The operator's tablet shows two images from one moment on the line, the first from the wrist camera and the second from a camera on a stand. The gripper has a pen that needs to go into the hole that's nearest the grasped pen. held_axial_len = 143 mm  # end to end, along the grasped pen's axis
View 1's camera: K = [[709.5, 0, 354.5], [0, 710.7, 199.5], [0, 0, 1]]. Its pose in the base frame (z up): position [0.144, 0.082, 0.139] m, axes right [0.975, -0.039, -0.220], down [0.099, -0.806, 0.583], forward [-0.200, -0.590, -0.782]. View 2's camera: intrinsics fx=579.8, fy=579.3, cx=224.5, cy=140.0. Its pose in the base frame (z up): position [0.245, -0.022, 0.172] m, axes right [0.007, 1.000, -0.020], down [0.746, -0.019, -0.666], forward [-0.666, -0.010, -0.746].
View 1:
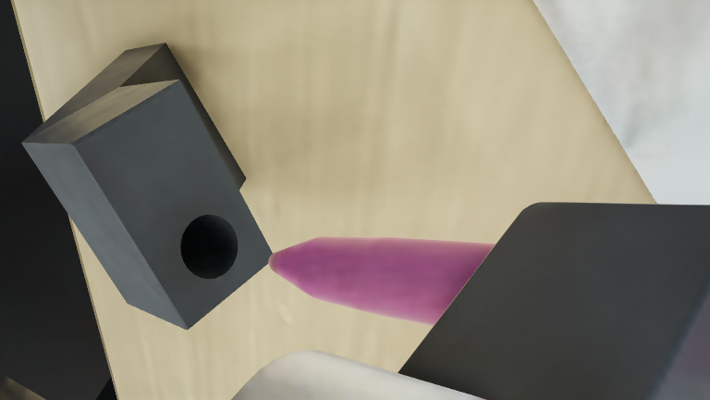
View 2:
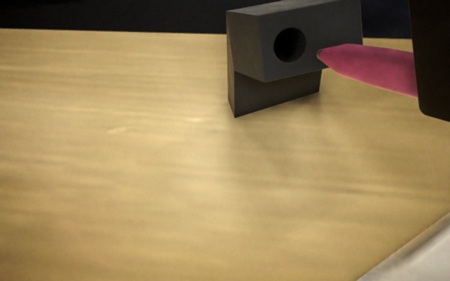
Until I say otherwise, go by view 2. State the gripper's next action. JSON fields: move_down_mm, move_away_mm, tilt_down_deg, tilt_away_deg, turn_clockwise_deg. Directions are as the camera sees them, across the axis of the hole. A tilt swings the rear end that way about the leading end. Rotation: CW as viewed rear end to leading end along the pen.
{"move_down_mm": -0.6, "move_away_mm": 0.2, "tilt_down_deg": 0, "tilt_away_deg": -4, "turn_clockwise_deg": 0}
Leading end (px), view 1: (274, 261)
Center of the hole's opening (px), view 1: (210, 246)
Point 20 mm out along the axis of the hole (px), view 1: (270, 261)
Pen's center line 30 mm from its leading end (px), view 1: (399, 278)
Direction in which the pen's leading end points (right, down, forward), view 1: [-0.63, 0.00, 0.77]
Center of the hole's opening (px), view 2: (290, 45)
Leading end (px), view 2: (319, 53)
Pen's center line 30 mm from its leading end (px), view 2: (385, 68)
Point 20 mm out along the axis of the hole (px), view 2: (320, 52)
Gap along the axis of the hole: 20.2 mm
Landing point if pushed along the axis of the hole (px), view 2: (289, 46)
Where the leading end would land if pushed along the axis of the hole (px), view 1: (212, 247)
